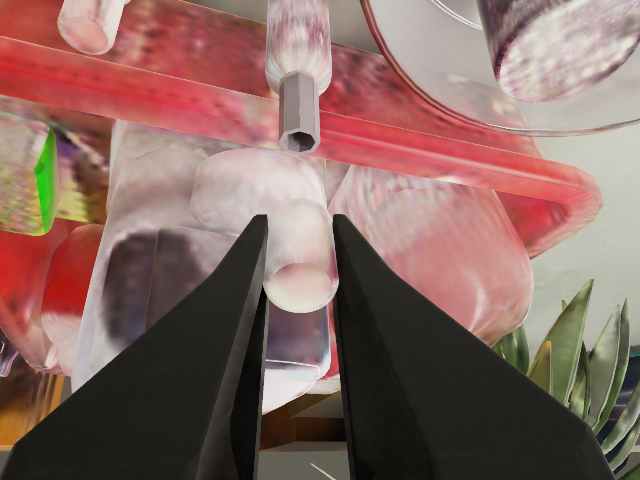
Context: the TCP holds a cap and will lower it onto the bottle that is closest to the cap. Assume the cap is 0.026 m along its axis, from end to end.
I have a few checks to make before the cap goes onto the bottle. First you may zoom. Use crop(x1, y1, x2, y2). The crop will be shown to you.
crop(110, 20, 440, 350)
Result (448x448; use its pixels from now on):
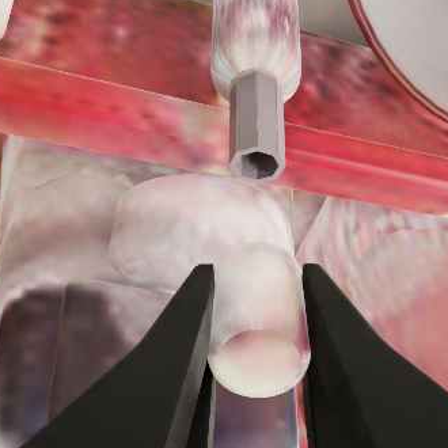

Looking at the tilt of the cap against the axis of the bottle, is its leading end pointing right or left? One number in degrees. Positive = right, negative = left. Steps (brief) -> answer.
Leading end at (259,277)
20 mm back along its center line: (259,339)
If it were straight, that would be at (260,373)
The difference has a component of 1.4 px left
At about 5.74 px/mm, that's 1.4 / 5.74 = 0.2 mm
Its back end leans asin(0.2 / 20) = 1° that way, so its leading end points right
=> +1

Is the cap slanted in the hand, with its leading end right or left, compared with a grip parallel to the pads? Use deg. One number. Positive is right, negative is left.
+1

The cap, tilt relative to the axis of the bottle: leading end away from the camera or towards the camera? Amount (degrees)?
Away, 28°

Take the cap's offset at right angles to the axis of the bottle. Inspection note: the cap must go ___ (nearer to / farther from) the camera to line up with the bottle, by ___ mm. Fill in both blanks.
Farther from, 5.1 mm

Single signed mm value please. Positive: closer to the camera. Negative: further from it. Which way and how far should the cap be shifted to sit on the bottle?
-5.1

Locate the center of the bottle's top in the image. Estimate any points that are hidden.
(257,165)

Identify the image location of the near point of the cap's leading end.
(259,239)

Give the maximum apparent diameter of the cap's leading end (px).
86 px

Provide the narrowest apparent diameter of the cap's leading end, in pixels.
72 px

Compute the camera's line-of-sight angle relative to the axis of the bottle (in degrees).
50°

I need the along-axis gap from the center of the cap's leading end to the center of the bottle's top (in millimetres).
31.9 mm

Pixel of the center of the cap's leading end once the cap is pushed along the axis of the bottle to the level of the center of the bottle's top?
(258,150)
